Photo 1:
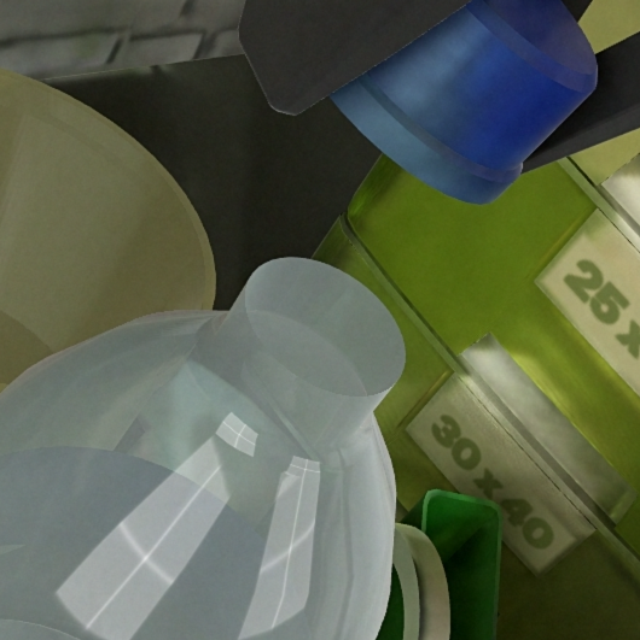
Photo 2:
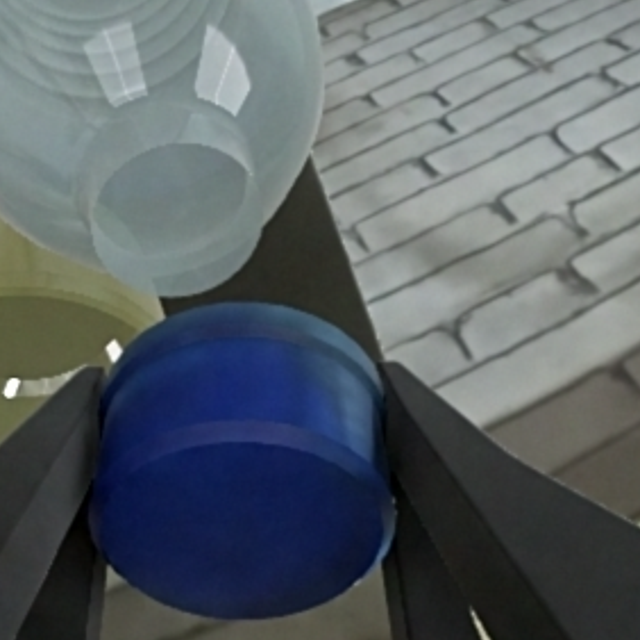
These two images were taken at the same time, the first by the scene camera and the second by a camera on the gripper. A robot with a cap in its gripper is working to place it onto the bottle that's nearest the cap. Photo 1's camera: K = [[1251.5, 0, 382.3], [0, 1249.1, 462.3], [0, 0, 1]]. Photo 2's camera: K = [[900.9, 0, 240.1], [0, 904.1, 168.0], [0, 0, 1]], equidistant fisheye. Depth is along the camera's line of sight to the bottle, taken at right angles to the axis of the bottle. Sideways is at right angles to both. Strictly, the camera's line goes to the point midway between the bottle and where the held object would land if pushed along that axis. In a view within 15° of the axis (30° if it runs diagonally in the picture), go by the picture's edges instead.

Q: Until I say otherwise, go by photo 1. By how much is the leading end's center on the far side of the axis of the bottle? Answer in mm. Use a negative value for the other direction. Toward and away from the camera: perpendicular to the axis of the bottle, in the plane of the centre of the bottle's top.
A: 5.2

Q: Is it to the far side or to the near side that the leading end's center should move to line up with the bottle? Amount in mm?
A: 5.2 mm to the near side

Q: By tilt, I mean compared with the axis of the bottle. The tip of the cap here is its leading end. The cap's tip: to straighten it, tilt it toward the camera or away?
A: Away, by 9.7°.

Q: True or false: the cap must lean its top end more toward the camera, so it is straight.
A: True
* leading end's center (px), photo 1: (401,100)
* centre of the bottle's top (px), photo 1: (327,324)
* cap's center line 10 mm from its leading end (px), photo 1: (452,42)
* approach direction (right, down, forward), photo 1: [-0.48, 0.57, 0.67]
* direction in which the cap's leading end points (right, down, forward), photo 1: [-0.63, 0.57, 0.52]
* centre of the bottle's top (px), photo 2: (178,223)
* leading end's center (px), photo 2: (243,418)
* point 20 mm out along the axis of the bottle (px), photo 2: (202,297)
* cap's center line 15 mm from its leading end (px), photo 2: (242,507)
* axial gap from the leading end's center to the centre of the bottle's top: 33.4 mm
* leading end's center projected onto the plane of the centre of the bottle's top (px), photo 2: (197,276)
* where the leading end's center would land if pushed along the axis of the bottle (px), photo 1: (290,273)
